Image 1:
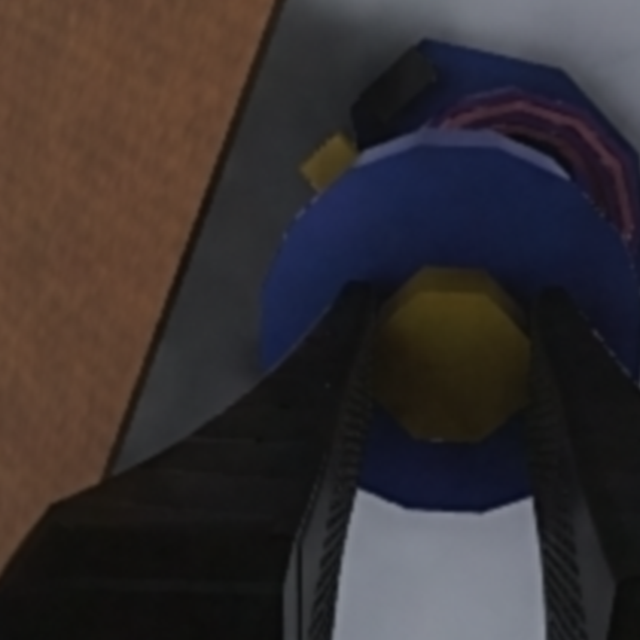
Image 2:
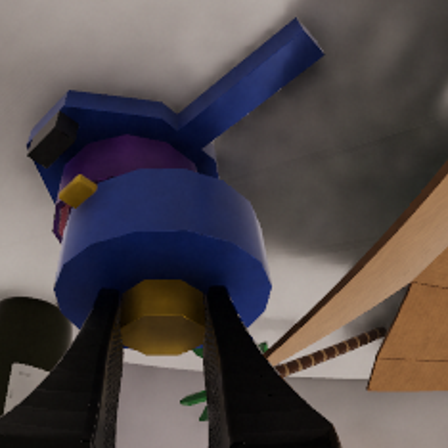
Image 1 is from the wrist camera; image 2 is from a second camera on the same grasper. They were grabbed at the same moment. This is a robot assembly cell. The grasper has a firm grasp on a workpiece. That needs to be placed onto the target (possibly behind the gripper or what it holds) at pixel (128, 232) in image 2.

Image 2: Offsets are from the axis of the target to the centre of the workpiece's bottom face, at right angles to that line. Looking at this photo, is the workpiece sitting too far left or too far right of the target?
It's sitting too far right.
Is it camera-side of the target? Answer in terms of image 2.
Yes.
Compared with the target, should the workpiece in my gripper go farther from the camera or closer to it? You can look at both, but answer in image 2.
It should go farther from the camera.
